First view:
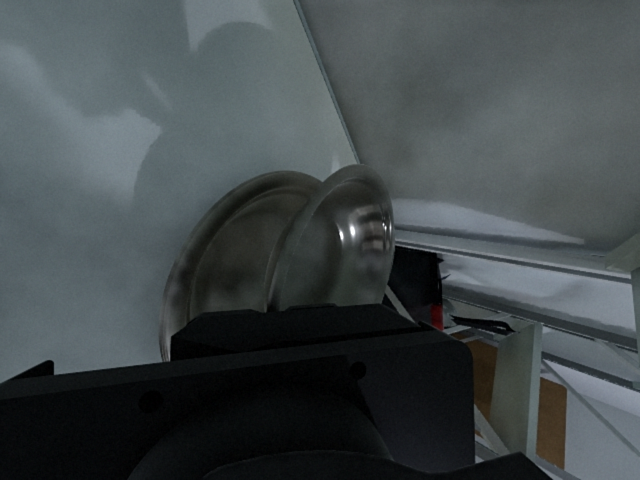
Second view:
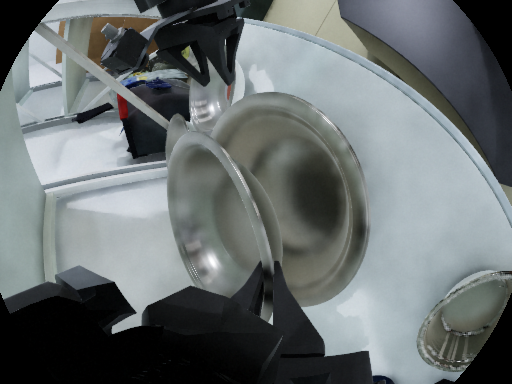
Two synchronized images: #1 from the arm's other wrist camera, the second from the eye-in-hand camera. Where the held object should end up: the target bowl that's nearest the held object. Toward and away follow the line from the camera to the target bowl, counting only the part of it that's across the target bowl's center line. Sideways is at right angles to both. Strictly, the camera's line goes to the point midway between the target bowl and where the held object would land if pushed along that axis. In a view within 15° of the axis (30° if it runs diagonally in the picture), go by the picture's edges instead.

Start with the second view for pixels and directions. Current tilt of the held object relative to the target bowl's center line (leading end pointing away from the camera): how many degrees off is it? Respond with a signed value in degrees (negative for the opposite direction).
1
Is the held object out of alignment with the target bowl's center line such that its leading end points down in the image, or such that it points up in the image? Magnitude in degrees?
0°
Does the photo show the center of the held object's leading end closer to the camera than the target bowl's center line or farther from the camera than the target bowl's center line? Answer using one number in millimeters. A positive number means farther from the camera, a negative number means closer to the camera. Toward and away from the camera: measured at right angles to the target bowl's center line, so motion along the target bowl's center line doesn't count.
26
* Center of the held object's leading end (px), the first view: (312, 266)
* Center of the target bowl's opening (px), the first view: (297, 287)
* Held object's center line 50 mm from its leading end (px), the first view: (349, 278)
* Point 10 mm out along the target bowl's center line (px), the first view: (303, 290)
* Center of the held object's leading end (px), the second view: (240, 225)
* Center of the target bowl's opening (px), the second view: (254, 210)
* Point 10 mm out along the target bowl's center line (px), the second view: (247, 212)
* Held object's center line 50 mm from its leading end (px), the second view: (203, 237)
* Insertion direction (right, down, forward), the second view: [0.75, -0.18, 0.64]
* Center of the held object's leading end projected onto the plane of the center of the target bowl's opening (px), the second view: (245, 224)
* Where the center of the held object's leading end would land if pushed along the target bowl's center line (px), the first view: (308, 264)
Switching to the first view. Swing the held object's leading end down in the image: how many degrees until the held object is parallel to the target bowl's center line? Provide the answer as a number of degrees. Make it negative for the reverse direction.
1
